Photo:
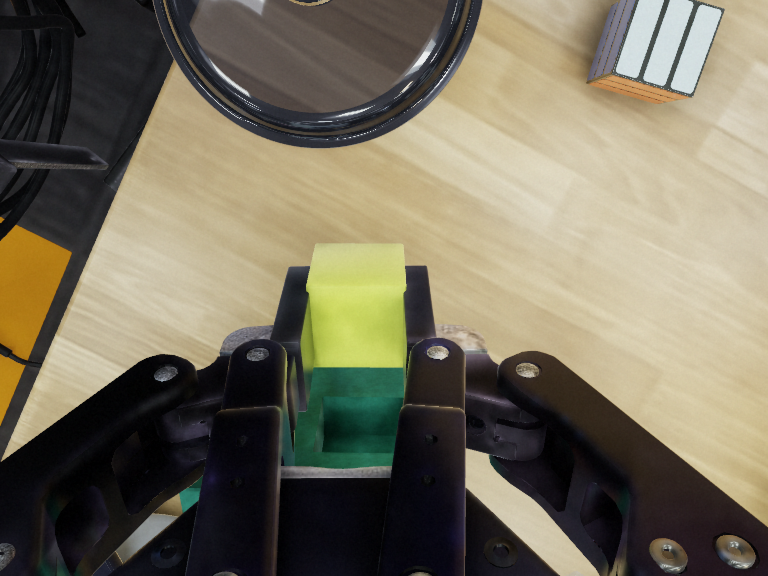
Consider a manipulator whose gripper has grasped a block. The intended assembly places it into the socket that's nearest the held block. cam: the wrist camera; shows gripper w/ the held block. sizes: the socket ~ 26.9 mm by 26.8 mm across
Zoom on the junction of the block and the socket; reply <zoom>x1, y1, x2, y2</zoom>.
<zoom>220, 210, 490, 480</zoom>
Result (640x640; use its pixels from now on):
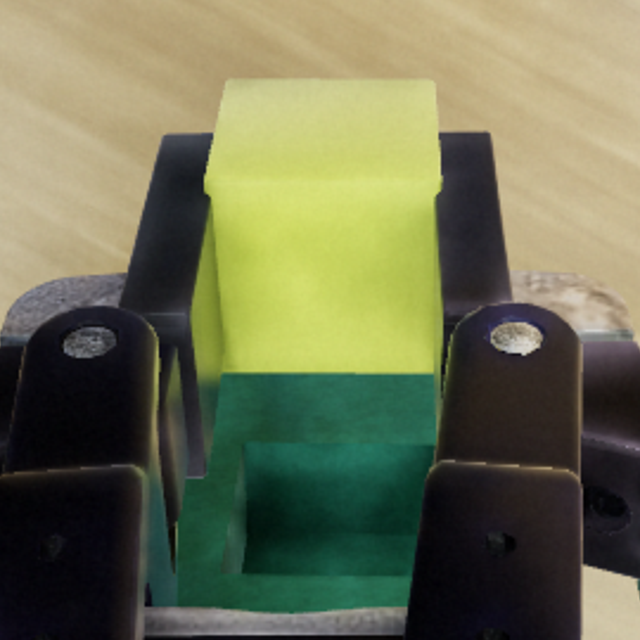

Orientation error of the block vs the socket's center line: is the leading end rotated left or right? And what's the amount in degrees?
0°

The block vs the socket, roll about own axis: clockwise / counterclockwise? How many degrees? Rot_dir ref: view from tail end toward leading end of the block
counterclockwise, 1°

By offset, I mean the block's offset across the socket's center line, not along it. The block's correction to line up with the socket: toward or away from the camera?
Toward

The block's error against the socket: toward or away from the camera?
Away

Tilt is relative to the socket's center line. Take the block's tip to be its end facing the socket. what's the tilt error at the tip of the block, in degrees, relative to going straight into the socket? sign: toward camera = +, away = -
-3°

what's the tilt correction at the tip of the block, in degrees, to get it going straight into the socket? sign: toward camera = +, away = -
+3°

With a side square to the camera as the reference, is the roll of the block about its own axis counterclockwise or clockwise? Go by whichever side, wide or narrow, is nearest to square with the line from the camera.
clockwise

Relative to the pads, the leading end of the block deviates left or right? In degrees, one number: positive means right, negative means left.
-1

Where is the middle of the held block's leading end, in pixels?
(330, 313)

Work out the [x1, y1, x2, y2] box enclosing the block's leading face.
[216, 257, 437, 375]

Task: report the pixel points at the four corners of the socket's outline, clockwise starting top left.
(243, 441), (438, 444), (441, 577), (219, 574)

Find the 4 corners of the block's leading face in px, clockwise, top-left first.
(235, 257), (431, 257), (437, 375), (216, 375)

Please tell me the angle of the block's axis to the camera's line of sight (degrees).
56°

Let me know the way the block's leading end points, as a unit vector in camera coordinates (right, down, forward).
[0.00, 0.87, 0.49]

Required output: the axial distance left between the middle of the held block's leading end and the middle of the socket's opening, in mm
26.0 mm

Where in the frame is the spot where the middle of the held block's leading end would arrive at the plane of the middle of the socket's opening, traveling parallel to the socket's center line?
(332, 481)
